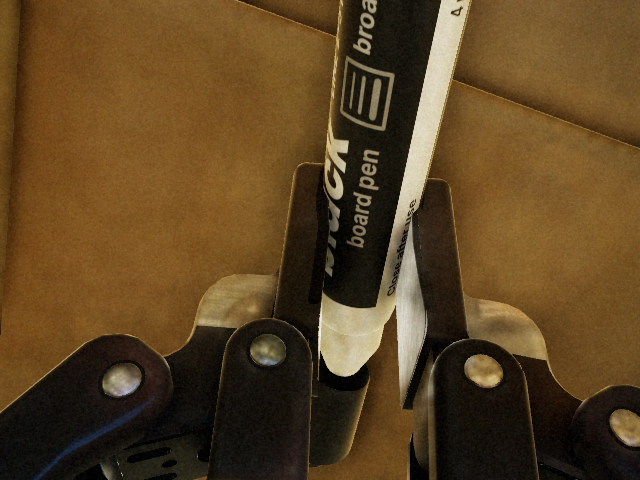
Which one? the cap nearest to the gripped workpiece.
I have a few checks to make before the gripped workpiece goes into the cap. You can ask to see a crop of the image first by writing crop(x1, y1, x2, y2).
crop(180, 130, 530, 480)
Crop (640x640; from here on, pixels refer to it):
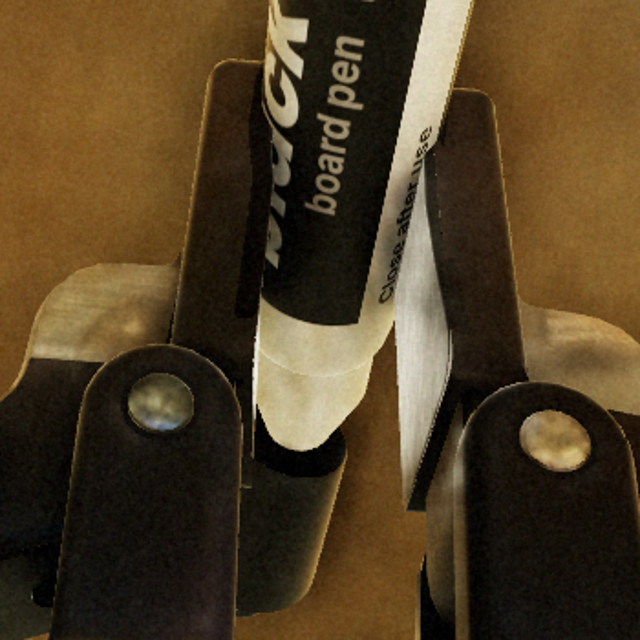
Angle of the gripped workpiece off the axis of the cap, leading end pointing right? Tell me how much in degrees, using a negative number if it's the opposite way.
6
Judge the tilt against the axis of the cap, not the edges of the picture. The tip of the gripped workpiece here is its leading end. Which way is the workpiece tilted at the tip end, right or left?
Right
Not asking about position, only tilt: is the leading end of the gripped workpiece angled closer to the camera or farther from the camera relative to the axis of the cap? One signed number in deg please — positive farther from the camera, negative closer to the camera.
14
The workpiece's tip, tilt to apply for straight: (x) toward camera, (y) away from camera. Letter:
x
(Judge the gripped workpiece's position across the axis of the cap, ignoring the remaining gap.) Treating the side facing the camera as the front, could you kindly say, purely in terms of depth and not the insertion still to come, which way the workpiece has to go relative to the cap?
Toward the back
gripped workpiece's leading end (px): (298, 423)
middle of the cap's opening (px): (291, 437)
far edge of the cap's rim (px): (303, 403)
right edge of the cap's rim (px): (344, 457)
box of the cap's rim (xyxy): [236, 399, 345, 479]
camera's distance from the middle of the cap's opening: 16.2 cm
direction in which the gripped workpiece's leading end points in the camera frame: [-0.08, 0.72, 0.68]
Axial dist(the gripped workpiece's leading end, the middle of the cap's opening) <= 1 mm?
no
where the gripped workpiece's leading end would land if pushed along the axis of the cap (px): (284, 460)
